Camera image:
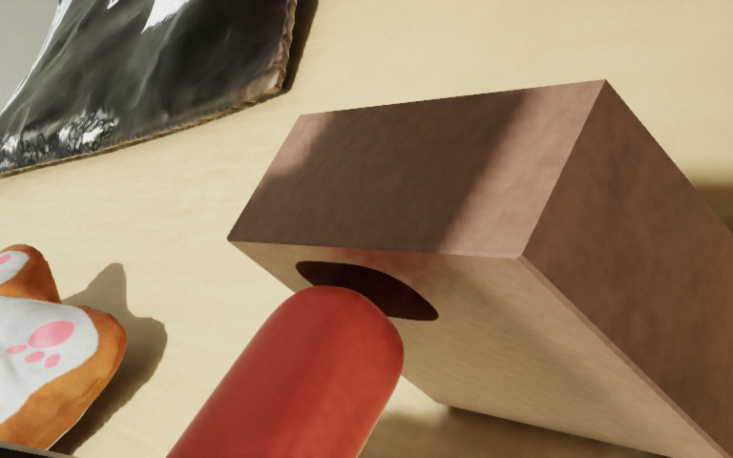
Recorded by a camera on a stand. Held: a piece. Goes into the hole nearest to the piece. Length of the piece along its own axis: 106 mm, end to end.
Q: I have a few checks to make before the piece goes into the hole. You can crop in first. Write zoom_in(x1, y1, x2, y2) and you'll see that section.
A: zoom_in(210, 138, 530, 458)
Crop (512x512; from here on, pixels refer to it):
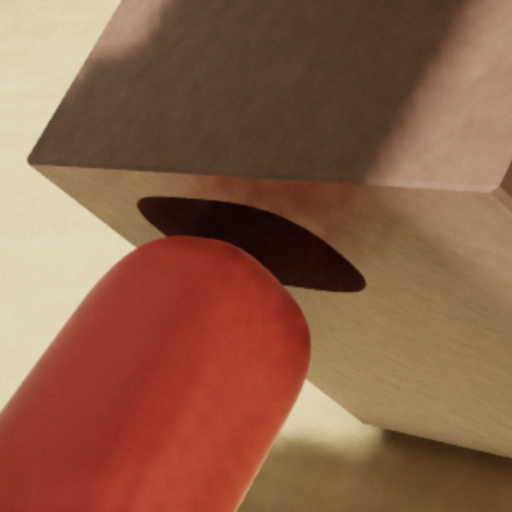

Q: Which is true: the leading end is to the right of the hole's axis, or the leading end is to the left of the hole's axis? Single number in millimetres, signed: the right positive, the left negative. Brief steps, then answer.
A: Leading end at (242, 262), hole at (246, 244)
Gap along the axis ≈ 2.9 mm
Pushed straight in, it lands at (252, 242)
Its miss has a component of 4.6 px to the right
Scale that way ≈ 7.83 px/mm
Offset = 4.6 / 7.83 = 0.6 mm
Final answer: 0.6

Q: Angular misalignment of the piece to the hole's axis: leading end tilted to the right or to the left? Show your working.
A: Leading end at (242, 262)
30 mm back along its center line: (112, 462)
If it were straight, that would be at (129, 474)
The difference has a component of 20.7 px to the left
At about 8.32 px/mm, that's 20.7 / 8.32 = 2.5 mm
Its tail end leans asin(2.5 / 30) = 5° that way, so its leading end points to the right
Final answer: Right

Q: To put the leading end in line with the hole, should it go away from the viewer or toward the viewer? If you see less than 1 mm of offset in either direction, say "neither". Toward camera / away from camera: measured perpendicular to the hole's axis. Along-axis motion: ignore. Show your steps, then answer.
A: Leading end at (242, 262), hole at (246, 244)
Gap along the axis ≈ 2.9 mm
Pushed straight in, it lands at (252, 242)
Its miss has a component of 4.3 px toward the viewer
Scale that way ≈ 2.2 px/mm
Offset = 4.3 / 2.2 = 2.0 mm
Final answer: Away

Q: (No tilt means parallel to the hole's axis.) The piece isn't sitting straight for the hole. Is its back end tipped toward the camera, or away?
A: Toward

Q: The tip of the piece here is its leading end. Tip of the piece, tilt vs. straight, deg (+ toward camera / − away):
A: -2°
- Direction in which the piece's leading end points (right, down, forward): [0.52, -0.77, 0.36]
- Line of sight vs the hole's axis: 74°
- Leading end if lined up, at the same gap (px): (236, 263)
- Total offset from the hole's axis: 2.0 mm
